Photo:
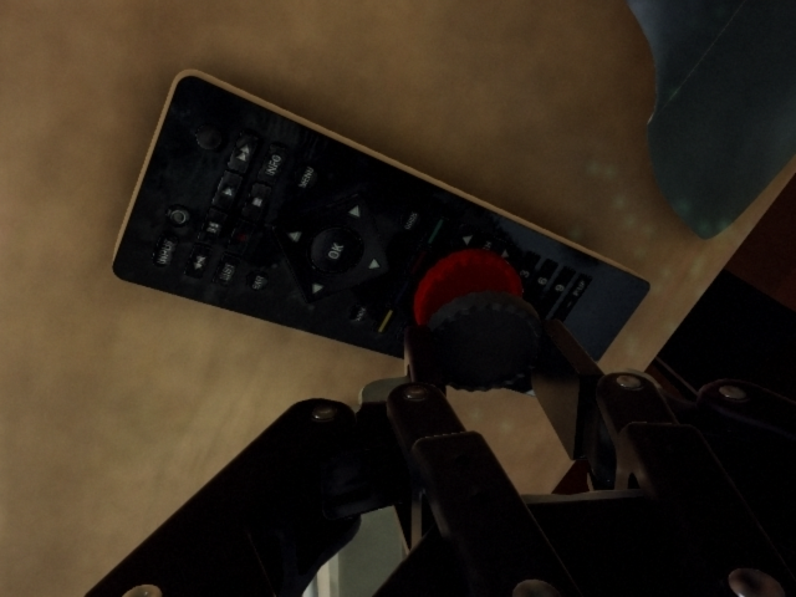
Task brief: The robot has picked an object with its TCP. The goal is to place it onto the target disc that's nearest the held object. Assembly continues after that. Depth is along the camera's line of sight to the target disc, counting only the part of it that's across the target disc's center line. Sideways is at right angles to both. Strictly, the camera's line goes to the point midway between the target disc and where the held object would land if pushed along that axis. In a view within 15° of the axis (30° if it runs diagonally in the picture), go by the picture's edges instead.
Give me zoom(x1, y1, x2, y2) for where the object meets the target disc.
zoom(370, 220, 590, 440)
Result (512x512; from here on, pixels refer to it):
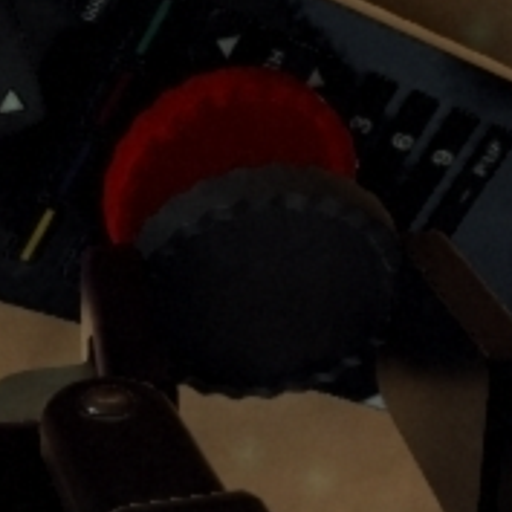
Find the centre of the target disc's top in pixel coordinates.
[240, 202]
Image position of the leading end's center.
[259, 268]
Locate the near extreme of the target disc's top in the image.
[176, 116]
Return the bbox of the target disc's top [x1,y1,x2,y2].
[117, 85, 358, 310]
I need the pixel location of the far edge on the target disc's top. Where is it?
[297, 280]
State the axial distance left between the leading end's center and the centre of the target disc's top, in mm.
13.5
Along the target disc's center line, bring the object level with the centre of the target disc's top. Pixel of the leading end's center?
[217, 210]
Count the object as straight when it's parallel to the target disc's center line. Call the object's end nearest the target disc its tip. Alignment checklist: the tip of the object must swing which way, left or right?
left
